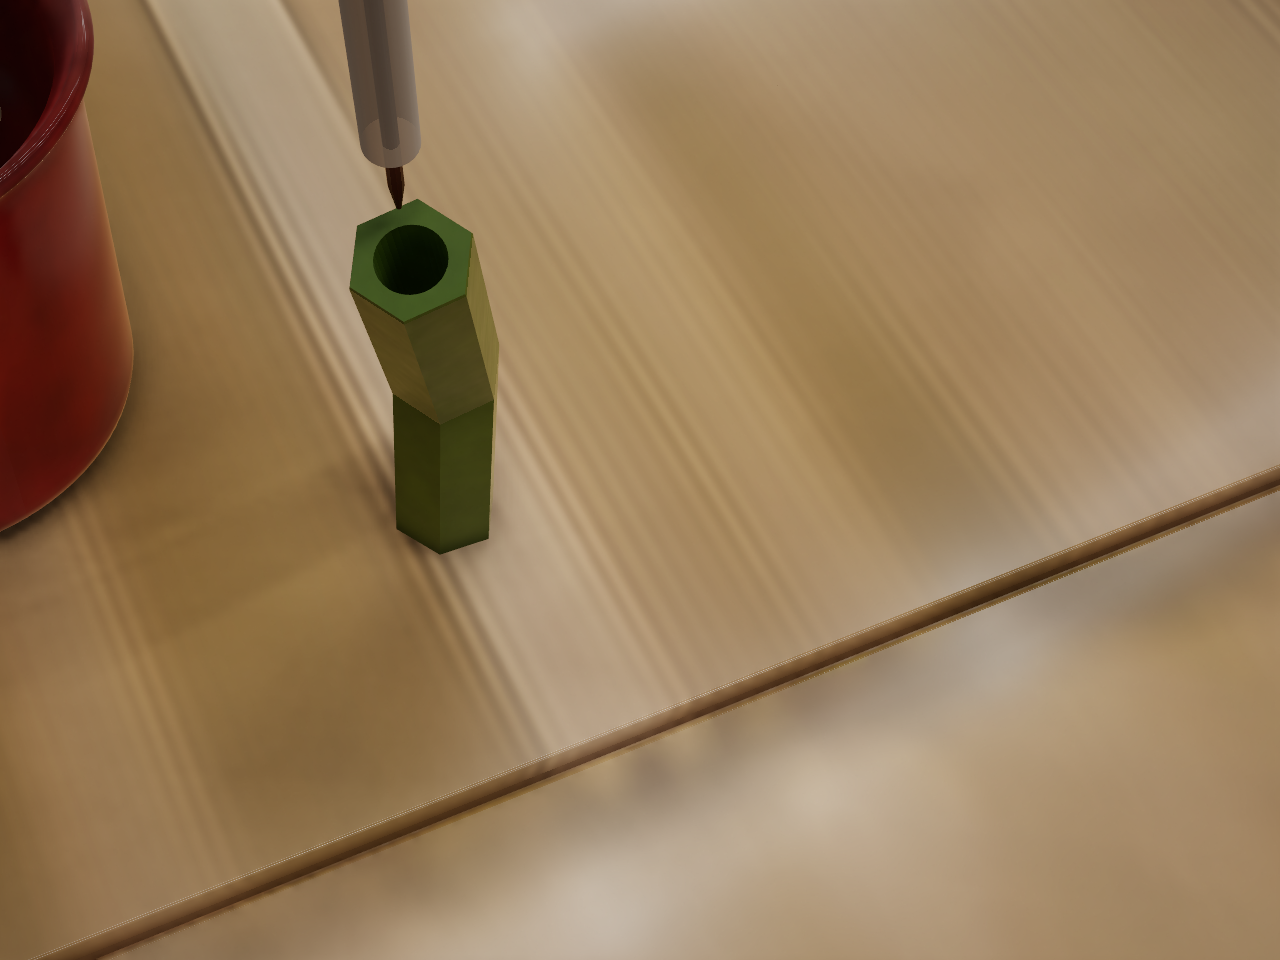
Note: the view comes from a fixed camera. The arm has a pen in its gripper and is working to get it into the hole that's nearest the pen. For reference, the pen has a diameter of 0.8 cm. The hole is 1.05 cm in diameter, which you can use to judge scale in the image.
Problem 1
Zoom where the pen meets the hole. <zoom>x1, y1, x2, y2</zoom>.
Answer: <zoom>260, 60, 530, 330</zoom>
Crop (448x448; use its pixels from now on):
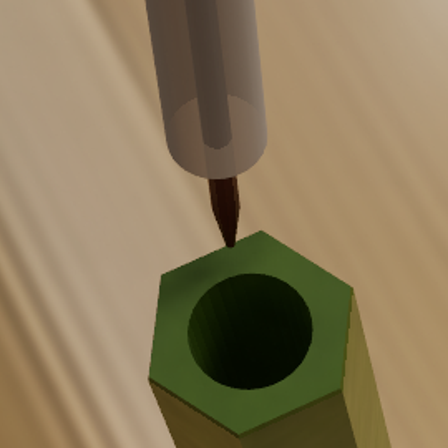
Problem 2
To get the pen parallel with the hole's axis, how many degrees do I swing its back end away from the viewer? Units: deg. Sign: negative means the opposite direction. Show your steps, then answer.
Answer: Leading end at (230, 244)
30 mm back along its center line: (203, 31)
If it were straight, that would be at (176, 75)
The difference has a component of 36.1 px away from the viewer
At about 11.99 px/mm, that's 36.1 / 11.99 = 3.0 mm
Its back end leans asin(3.0 / 30) = 6° that way, so its leading end points toward the viewer
Answer: -6
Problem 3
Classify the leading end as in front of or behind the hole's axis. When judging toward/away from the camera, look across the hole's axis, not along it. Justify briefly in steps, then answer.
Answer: Leading end at (230, 244), hole at (250, 331)
Gap along the axis ≈ 2.6 mm
Pushed straight in, it lands at (234, 257)
Its miss has a component of 75.4 px away from the viewer
Scale that way ≈ 10.93 px/mm
Offset = 75.4 / 10.93 = 6.9 mm
Answer: behind
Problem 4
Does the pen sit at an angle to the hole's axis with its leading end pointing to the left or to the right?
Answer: left
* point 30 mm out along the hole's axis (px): (199, 173)
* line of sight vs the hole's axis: 24°
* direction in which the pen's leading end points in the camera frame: [-0.05, 0.40, 0.91]
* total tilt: 8°
